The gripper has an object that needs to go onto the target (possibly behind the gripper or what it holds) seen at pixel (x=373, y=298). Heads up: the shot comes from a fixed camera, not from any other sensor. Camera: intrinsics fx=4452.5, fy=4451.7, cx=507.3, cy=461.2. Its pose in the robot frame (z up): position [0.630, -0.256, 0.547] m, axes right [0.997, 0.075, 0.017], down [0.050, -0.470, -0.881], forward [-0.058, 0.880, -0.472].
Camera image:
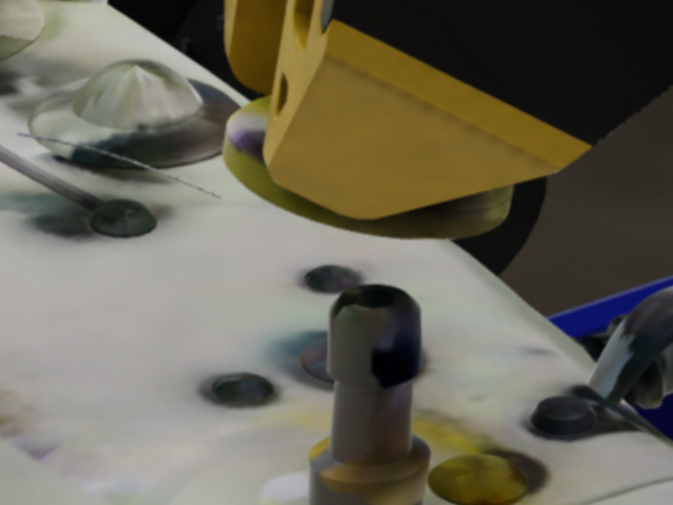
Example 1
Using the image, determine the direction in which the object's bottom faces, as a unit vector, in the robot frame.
[-0.17, -0.05, -0.98]
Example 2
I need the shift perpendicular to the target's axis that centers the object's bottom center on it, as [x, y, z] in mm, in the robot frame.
[1.3, -1.9, 0.0]
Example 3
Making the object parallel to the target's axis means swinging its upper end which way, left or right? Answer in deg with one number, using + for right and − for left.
-10
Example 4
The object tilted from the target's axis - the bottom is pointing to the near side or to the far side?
Near side
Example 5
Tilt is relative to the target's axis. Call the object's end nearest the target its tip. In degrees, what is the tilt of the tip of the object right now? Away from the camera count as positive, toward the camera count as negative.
-2°
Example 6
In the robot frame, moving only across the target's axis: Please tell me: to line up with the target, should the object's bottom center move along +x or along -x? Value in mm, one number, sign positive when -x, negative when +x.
-1.3
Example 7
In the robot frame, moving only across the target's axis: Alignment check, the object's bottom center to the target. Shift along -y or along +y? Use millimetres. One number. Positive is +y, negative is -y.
-1.9
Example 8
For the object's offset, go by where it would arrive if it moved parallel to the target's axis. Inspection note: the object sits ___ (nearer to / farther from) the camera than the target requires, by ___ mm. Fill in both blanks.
Farther from, 2.0 mm
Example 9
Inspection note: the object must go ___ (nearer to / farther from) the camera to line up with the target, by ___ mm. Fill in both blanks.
Nearer to, 2.0 mm
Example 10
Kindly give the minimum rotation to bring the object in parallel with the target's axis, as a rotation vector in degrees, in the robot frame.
[3, -10, 0]
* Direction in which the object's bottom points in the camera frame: [-0.19, 0.88, 0.43]
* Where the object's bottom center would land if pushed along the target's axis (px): (365, 291)
